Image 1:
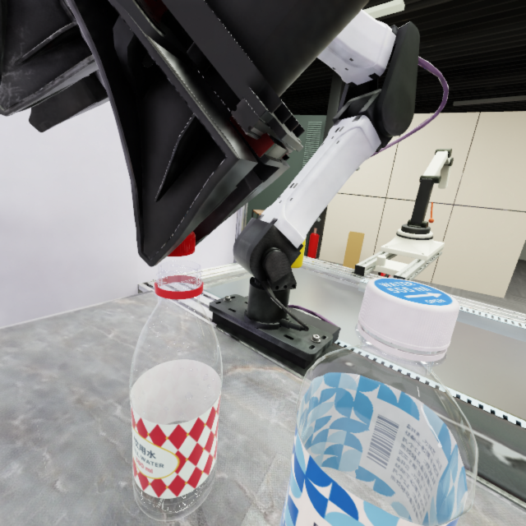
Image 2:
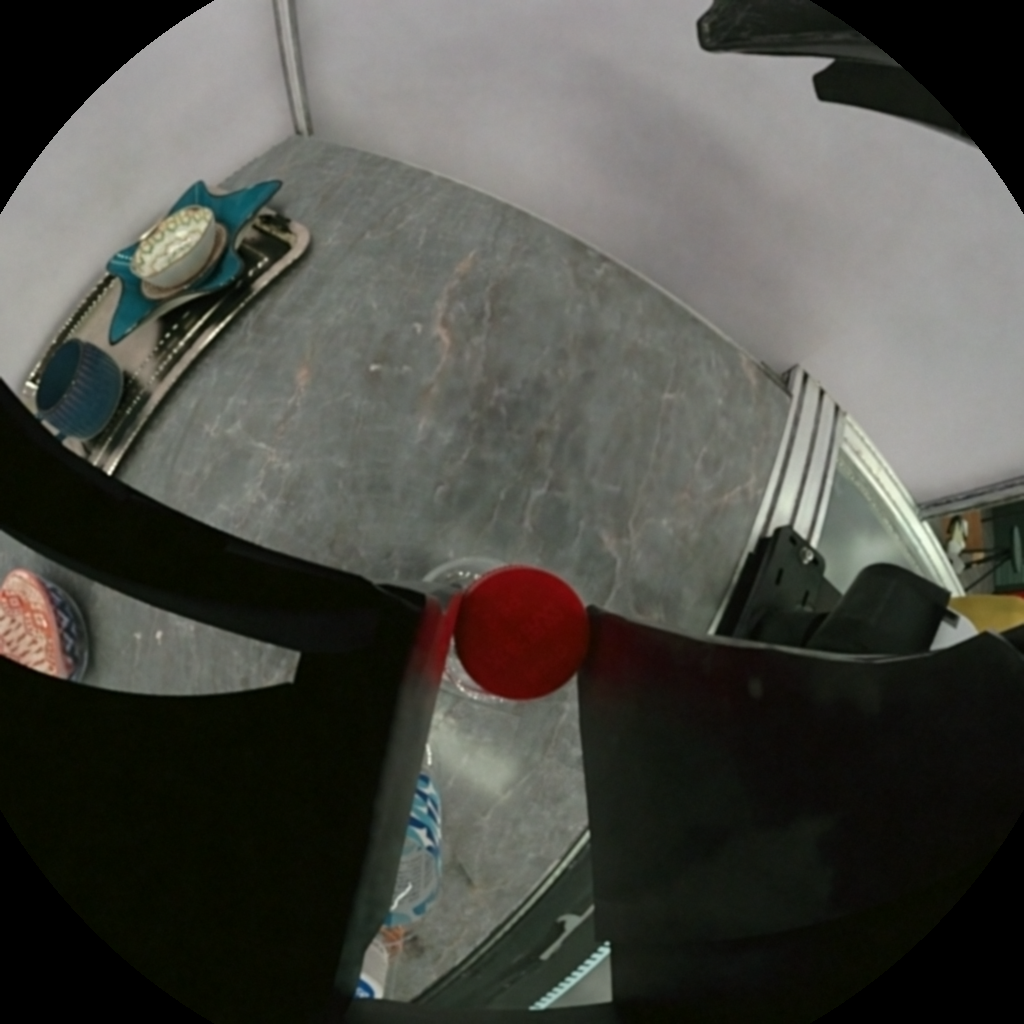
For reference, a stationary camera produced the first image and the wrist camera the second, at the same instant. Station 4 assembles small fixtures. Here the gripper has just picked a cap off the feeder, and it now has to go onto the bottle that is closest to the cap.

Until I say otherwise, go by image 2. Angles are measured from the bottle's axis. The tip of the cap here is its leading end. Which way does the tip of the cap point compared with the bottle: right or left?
Right
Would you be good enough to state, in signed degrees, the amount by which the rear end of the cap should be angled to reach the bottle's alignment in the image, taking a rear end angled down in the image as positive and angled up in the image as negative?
-3°
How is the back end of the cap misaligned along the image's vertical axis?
Tilted down
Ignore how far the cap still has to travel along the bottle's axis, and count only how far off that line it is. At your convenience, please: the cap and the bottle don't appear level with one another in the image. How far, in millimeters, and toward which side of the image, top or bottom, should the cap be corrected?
Toward the bottom, 7.7 mm
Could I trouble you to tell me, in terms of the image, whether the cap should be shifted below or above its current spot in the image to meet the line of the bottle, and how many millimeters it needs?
Below, 7.7 mm
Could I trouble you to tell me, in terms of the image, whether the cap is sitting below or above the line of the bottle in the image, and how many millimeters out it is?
Above, 7.7 mm
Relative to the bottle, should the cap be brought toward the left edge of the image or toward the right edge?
It should be brought toward the left edge.
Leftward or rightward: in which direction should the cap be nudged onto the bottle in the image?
Leftward
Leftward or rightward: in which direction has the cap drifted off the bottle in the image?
Rightward
